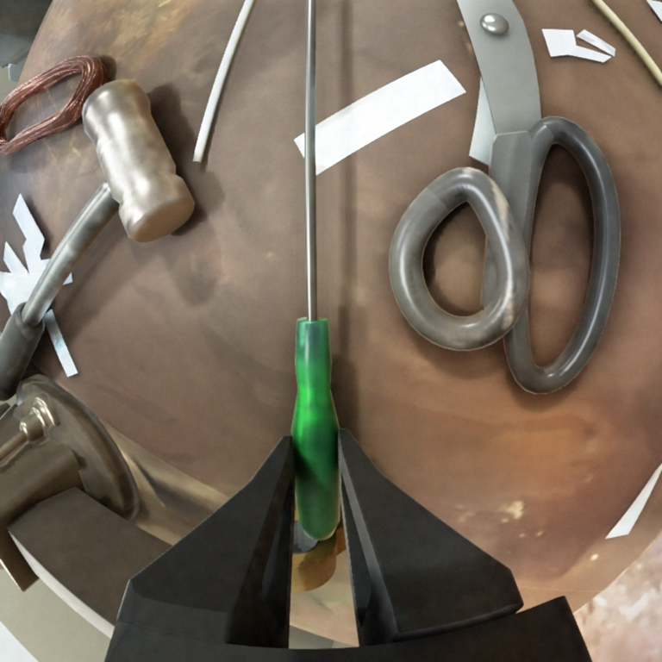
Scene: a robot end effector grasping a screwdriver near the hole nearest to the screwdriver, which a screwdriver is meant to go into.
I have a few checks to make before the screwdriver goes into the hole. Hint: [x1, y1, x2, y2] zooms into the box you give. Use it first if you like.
[230, 410, 400, 580]
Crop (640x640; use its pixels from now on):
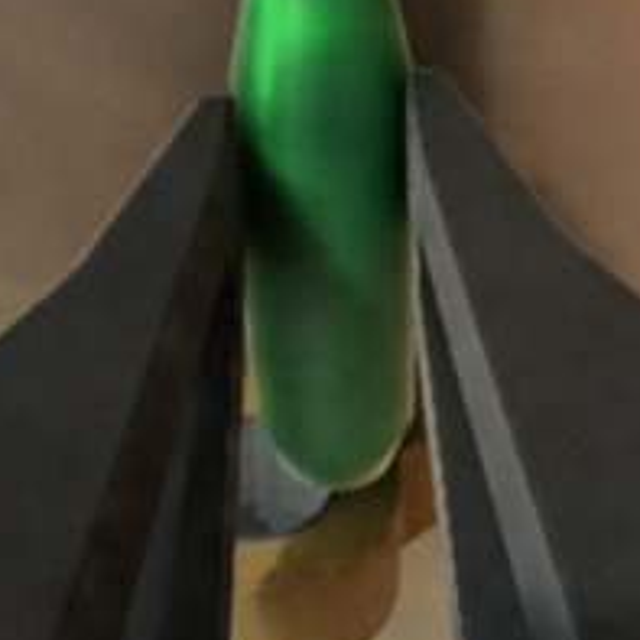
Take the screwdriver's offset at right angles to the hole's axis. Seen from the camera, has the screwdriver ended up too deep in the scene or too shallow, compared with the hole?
Too deep
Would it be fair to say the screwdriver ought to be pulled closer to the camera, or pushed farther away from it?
pulled
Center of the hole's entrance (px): (251,476)
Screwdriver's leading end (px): (336,454)
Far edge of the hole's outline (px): (251,420)
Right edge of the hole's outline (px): (332,473)
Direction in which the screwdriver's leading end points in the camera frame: [0.01, 0.97, 0.26]
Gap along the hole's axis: 1.3 mm
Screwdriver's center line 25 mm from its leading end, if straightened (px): (334,298)
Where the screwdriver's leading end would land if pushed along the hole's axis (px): (336,461)
